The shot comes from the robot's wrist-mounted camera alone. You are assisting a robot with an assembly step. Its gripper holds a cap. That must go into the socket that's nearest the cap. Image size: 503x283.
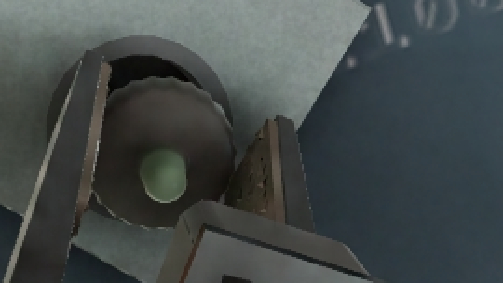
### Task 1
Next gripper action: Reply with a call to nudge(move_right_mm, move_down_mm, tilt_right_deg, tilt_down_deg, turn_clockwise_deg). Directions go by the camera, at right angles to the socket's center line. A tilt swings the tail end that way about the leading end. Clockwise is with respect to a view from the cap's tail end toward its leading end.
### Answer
nudge(-3.4, -3.6, 5, -11, 0)

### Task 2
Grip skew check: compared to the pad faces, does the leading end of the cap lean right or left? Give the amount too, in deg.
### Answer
0 degrees

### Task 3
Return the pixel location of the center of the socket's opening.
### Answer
(140, 130)

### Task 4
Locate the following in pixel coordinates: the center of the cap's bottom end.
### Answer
(157, 147)

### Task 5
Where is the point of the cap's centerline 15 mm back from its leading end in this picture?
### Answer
(163, 170)

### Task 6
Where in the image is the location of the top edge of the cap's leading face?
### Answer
(159, 74)

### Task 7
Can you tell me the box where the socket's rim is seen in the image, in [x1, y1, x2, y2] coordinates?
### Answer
[65, 54, 214, 204]

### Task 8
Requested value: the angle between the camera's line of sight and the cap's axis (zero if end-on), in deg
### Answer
20

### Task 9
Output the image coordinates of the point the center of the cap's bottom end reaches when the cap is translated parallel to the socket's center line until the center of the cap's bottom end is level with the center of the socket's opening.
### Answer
(154, 144)

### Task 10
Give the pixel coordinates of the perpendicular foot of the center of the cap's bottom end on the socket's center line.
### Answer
(143, 133)

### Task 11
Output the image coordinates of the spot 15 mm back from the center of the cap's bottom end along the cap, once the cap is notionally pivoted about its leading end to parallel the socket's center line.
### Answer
(169, 158)

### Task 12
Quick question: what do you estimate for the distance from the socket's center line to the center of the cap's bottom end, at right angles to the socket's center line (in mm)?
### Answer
4.9
